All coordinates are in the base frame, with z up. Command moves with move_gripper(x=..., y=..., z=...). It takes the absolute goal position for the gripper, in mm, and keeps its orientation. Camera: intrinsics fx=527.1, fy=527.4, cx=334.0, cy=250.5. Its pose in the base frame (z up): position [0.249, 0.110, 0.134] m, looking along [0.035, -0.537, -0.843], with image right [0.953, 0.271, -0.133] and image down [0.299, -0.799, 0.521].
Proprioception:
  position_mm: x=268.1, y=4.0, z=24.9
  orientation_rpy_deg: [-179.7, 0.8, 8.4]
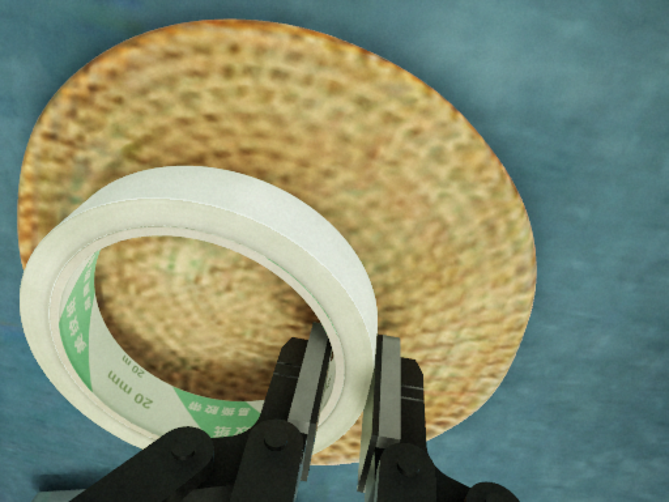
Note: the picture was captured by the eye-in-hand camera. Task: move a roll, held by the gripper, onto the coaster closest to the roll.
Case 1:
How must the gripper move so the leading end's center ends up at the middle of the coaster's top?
move_gripper(x=280.2, y=9.7, z=20.6)
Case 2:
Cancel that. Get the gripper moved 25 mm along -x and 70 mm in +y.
move_gripper(x=243.1, y=74.0, z=24.9)
